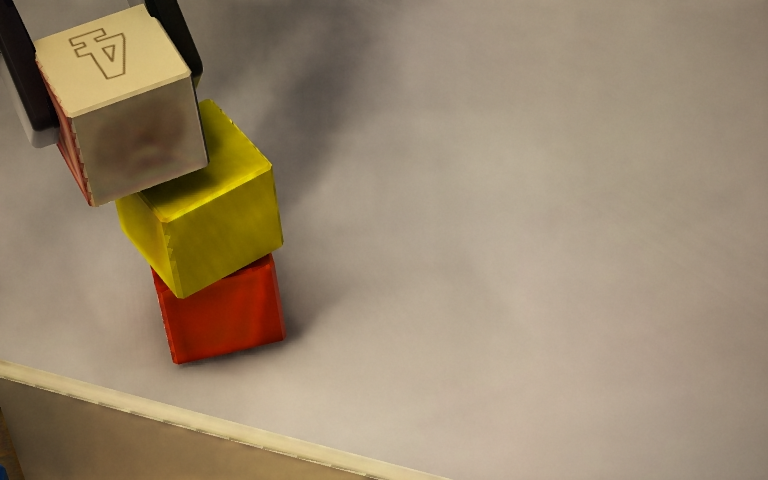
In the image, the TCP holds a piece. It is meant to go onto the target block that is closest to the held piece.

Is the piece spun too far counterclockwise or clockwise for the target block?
Clockwise

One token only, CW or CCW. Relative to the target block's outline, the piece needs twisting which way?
CCW

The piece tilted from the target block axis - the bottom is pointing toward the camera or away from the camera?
toward

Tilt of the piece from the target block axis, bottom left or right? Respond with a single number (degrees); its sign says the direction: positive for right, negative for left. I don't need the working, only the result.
0

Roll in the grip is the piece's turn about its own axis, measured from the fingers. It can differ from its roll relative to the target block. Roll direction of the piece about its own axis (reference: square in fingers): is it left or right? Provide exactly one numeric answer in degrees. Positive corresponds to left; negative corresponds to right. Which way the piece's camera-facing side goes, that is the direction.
0

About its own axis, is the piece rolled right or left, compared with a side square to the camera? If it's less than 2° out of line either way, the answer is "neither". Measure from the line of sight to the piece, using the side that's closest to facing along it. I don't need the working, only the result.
right

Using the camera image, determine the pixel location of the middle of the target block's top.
(186, 157)

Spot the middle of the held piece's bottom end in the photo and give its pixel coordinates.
(130, 151)

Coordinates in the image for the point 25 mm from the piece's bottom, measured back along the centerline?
(111, 69)

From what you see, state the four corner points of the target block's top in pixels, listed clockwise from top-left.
(99, 148), (209, 94), (275, 165), (163, 222)

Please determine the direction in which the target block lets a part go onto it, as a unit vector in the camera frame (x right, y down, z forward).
[0.08, 0.68, 0.73]

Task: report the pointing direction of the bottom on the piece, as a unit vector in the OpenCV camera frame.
[0.09, 0.71, 0.70]

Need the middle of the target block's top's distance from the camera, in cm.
51.7 cm

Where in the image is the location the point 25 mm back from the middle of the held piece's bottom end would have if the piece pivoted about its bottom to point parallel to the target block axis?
(112, 71)
